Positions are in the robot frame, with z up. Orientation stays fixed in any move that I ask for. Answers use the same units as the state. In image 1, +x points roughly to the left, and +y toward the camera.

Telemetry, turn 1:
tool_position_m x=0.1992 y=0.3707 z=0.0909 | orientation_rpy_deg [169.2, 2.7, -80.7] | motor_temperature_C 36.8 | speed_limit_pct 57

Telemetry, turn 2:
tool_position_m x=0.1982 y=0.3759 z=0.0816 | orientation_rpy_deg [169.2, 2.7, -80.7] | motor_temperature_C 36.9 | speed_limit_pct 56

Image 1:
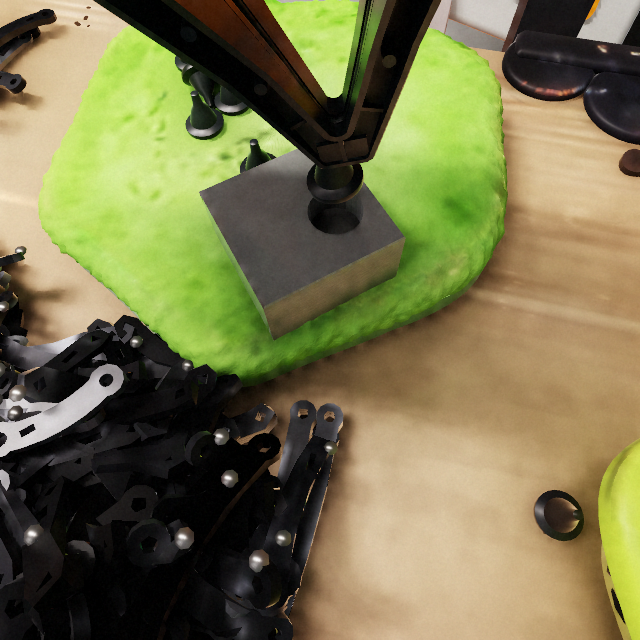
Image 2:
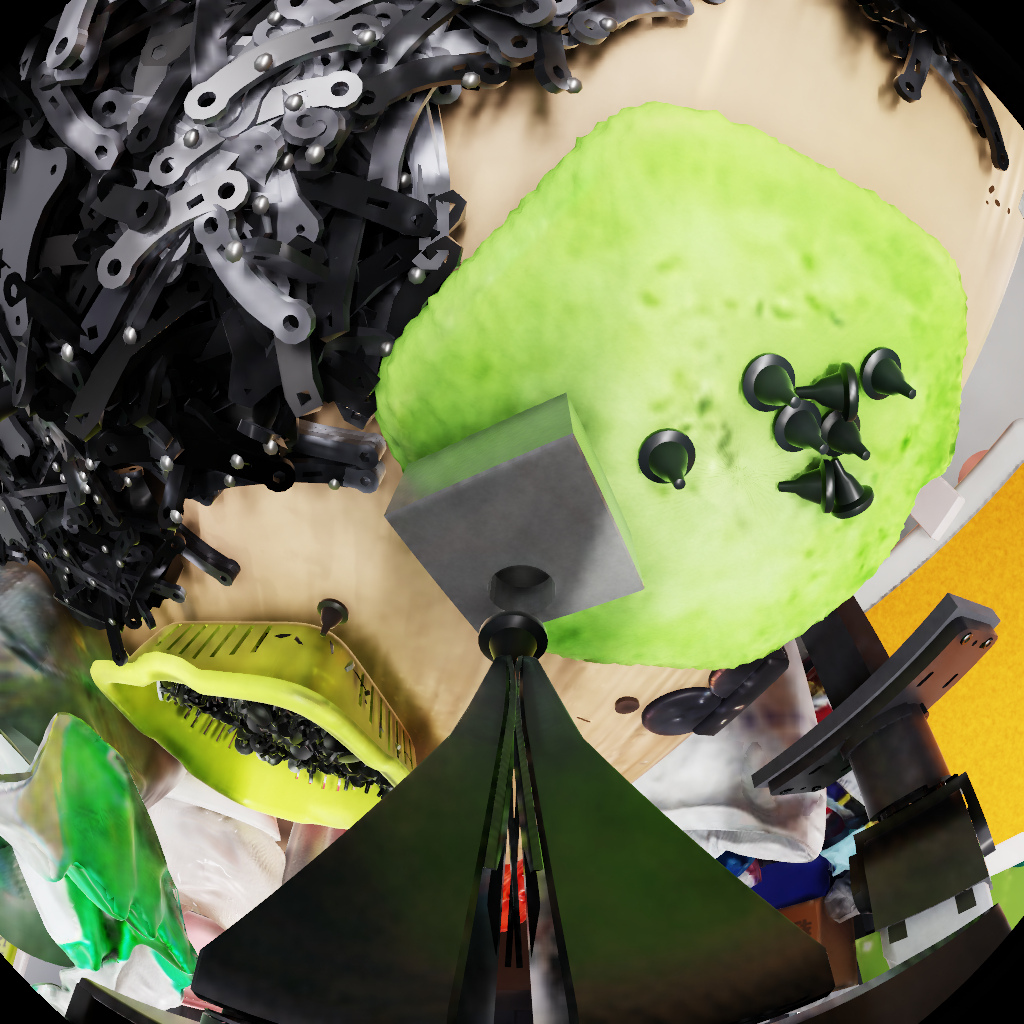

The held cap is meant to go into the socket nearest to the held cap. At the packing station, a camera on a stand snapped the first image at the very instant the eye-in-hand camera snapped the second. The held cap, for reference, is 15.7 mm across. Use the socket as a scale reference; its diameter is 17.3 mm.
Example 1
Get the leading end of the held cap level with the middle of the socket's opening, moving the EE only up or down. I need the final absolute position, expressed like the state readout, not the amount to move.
x=0.1982 y=0.3759 z=0.0671
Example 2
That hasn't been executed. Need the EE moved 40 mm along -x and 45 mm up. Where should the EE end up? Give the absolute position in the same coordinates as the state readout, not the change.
x=0.1582 y=0.3759 z=0.1266
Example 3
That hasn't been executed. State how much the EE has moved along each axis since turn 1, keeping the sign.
x=-0.0010 y=0.0052 z=-0.0093
